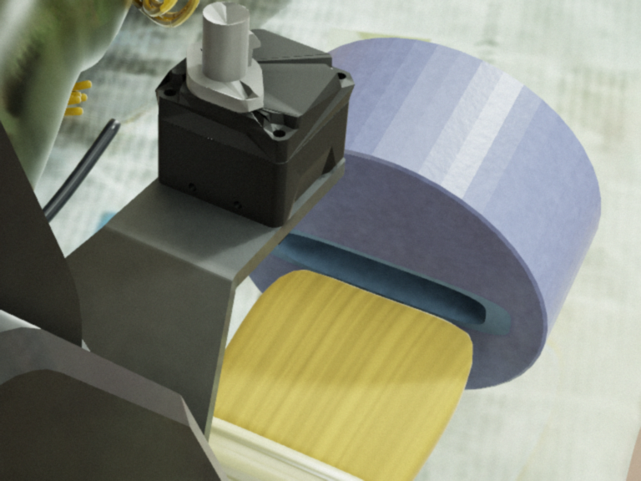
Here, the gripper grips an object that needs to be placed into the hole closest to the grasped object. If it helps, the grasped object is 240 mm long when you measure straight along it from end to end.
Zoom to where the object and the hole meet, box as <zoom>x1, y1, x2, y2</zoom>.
<zoom>160, 101, 540, 481</zoom>
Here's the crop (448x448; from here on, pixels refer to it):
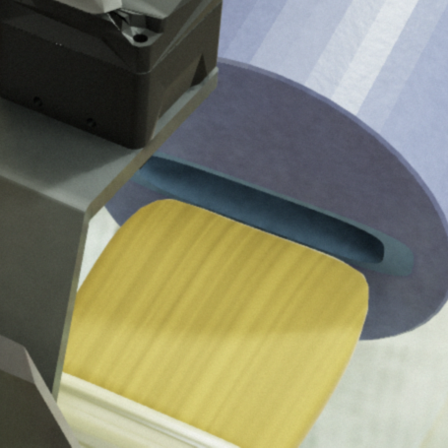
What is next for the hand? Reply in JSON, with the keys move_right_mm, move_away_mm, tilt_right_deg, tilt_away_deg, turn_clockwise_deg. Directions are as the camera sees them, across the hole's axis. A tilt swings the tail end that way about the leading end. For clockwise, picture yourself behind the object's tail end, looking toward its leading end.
{"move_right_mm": -4.8, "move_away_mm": -2.6, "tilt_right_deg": 3, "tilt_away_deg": 7, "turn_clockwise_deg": 0}
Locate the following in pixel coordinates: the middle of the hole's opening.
[258, 208]
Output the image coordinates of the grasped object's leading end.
[268, 234]
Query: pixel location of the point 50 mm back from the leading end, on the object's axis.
[168, 391]
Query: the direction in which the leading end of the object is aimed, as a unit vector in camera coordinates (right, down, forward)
[0.44, -0.62, 0.65]
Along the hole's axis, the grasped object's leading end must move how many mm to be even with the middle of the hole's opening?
3.2 mm
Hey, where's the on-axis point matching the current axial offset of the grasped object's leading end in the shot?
[252, 218]
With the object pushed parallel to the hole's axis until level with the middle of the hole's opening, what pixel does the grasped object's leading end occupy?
[273, 224]
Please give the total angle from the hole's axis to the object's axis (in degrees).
7 degrees
